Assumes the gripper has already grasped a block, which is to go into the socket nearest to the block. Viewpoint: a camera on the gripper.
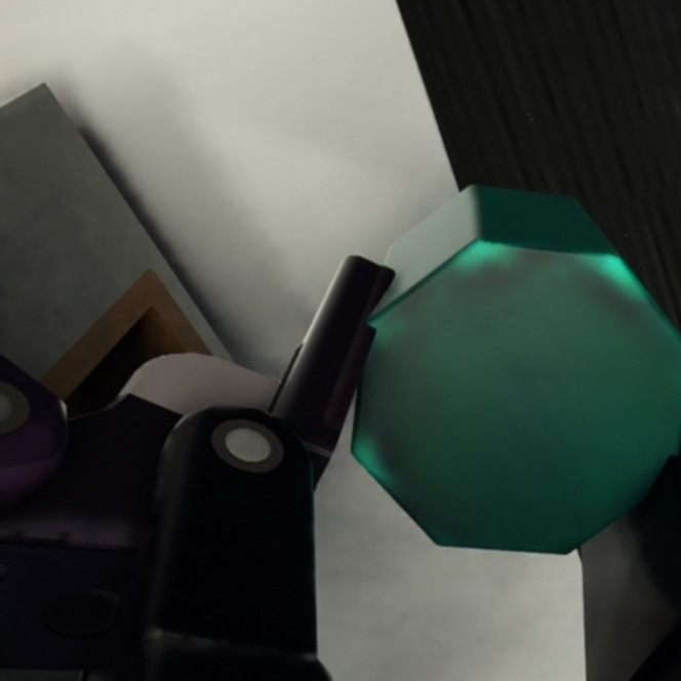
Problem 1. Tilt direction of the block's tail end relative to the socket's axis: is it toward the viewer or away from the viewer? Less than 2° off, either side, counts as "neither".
away
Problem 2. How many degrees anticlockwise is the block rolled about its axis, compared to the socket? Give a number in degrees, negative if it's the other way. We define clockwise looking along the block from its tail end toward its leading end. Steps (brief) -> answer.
Across its leading end, its midline runs from (359, 380) to (446, 478)
Matched to the socket, that would run from (358, 385) to (446, 473)
So it's rolled about 8° clockwise
=> -8
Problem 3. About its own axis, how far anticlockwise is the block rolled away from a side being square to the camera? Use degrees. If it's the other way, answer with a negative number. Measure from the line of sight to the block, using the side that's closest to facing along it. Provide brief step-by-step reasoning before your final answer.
Across its leading end, its midline runs from (359, 380) to (446, 478)
Square to the camera, that would run from (363, 375) to (444, 486)
So it's rolled about 17° anticlockwise
=> 17
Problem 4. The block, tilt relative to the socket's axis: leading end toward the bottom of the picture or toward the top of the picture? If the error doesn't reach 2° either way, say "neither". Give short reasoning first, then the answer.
Leading end at (403, 430)
30 mm back along its center line: (580, 298)
If it were straight, that would be at (611, 378)
The difference has a component of 86.4 px toward the top of the picture
At about 7.76 px/mm, that's 86.4 / 7.76 = 11.1 mm
Its tail end leans asin(11.1 / 30) = 22° that way, so its leading end points toward the bottom of the picture
=> down
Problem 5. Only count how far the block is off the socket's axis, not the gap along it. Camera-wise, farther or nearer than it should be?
Farther
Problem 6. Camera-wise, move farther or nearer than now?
Nearer
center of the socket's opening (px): (159, 489)
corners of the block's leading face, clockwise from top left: (372, 333), (448, 420), (444, 557), (340, 445)
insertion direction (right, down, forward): [-0.91, 0.27, 0.31]
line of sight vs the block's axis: 73°
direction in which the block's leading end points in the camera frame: [-0.79, 0.60, 0.11]
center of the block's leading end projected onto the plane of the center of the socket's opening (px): (182, 486)
